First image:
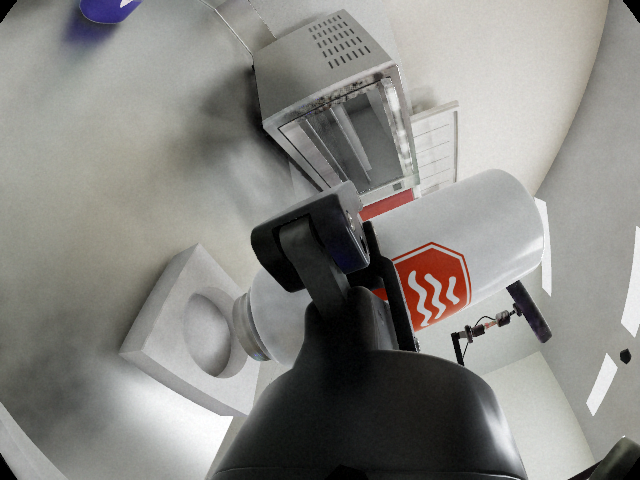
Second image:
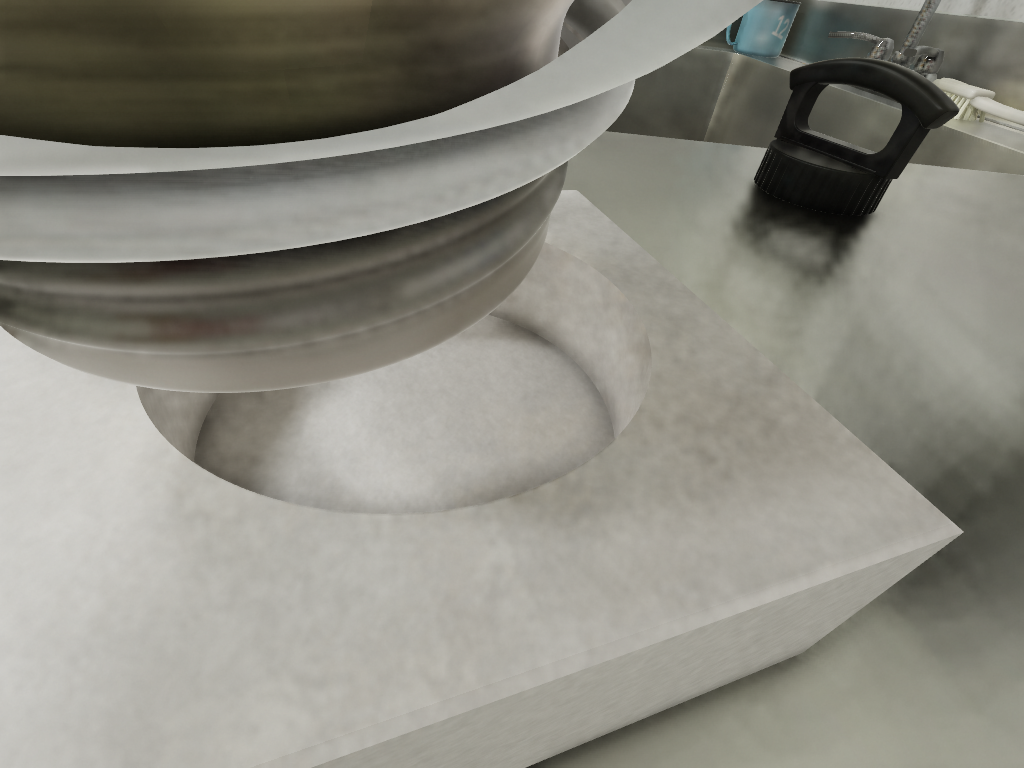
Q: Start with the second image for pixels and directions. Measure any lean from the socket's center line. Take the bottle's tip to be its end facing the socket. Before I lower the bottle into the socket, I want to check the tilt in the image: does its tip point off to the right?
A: Yes
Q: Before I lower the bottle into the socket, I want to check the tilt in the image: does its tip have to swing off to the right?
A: No
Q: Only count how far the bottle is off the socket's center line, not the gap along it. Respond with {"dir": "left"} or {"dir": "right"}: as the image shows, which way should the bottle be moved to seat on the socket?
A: {"dir": "right"}
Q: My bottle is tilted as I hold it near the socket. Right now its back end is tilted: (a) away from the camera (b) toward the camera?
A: b
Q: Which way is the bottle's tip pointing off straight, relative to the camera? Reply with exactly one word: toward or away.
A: away
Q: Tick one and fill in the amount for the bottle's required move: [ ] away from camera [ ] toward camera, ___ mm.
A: Away from camera, 9.3 mm
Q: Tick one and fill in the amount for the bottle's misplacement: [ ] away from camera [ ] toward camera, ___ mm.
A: Toward camera, 9.3 mm
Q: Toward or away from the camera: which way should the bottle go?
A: Away from the camera
